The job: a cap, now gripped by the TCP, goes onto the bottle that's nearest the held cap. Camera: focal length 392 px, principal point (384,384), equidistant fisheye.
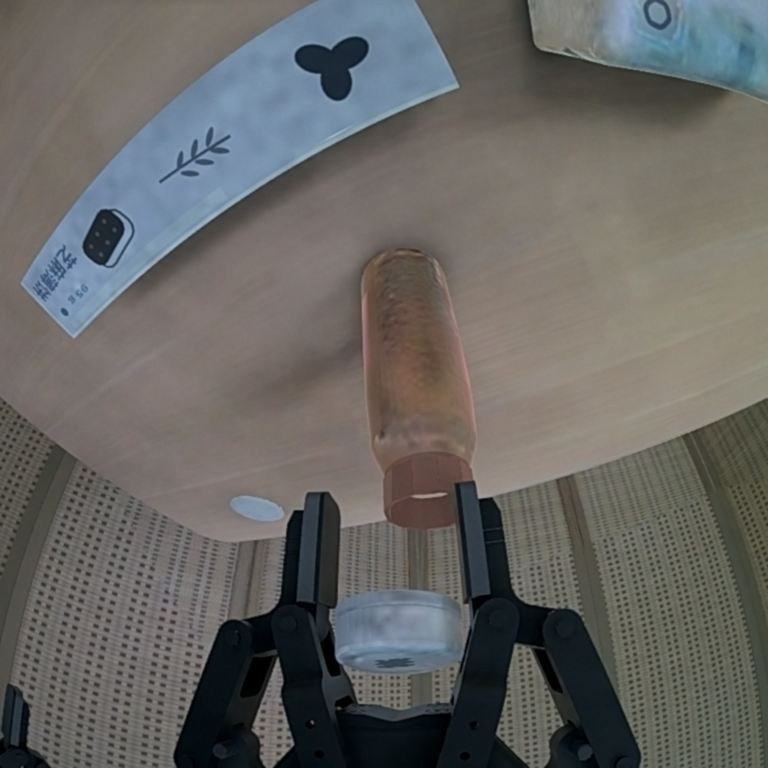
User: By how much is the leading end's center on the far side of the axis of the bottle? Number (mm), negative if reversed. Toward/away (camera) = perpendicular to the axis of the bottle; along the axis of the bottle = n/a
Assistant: -3
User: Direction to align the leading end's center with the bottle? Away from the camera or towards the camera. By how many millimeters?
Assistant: 3 mm away
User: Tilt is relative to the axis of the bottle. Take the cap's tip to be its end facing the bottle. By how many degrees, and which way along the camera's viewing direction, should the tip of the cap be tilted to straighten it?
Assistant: 11° toward the camera
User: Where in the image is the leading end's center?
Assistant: (397,613)
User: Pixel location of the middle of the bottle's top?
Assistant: (431,512)
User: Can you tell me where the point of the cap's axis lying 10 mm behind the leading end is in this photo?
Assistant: (398,641)
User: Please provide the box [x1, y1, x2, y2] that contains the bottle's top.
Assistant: [383, 491, 477, 530]
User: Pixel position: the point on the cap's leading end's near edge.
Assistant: (393,588)
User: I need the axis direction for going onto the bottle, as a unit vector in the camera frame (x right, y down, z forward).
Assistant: [0.00, -0.73, 0.69]
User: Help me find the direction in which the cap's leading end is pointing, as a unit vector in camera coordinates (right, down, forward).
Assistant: [0.01, -0.58, 0.81]
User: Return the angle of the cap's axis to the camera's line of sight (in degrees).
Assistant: 69
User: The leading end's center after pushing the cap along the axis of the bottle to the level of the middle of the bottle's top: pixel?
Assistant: (396,511)
